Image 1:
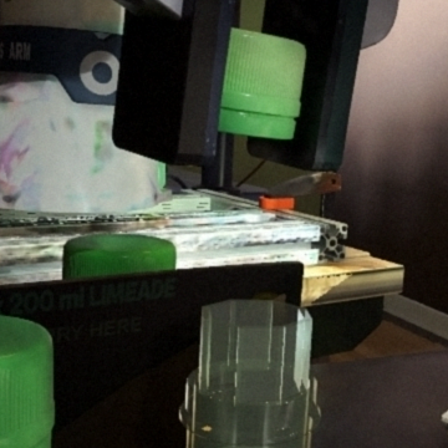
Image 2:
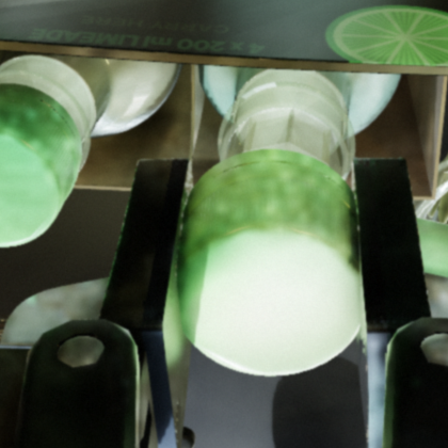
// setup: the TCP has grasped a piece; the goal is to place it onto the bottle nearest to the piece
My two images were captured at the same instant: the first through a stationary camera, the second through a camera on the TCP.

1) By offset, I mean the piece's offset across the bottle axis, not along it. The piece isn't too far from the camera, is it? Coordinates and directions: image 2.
No, it isn't.
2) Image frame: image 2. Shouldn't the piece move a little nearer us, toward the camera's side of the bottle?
No
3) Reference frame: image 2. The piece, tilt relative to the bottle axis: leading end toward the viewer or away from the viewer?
toward
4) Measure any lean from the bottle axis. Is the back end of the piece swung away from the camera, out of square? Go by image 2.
Yes
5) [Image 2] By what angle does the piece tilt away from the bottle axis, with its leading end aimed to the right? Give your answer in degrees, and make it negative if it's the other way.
-4
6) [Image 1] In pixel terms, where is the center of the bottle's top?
(256, 312)
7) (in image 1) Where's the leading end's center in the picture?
(227, 128)
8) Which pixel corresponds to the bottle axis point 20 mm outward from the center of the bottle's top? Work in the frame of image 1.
(262, 204)
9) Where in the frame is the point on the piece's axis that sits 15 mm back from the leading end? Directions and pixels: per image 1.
(237, 47)
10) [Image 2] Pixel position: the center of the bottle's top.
(279, 195)
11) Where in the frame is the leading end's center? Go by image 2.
(271, 224)
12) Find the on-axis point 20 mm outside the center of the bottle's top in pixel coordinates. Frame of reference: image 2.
(272, 257)
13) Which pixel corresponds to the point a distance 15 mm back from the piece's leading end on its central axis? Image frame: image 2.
(270, 291)
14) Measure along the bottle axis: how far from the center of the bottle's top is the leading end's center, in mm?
32.6 mm
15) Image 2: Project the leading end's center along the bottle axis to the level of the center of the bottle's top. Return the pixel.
(285, 125)
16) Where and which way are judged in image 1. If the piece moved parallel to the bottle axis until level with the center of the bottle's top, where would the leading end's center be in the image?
(219, 296)
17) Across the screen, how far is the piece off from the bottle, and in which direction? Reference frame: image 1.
7.1 mm to the left
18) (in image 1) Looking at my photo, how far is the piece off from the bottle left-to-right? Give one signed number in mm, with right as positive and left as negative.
-7.1 mm
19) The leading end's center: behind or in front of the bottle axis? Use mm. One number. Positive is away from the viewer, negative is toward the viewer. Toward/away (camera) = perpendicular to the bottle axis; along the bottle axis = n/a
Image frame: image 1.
11.4
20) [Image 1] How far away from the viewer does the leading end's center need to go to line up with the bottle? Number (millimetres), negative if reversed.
-11.4
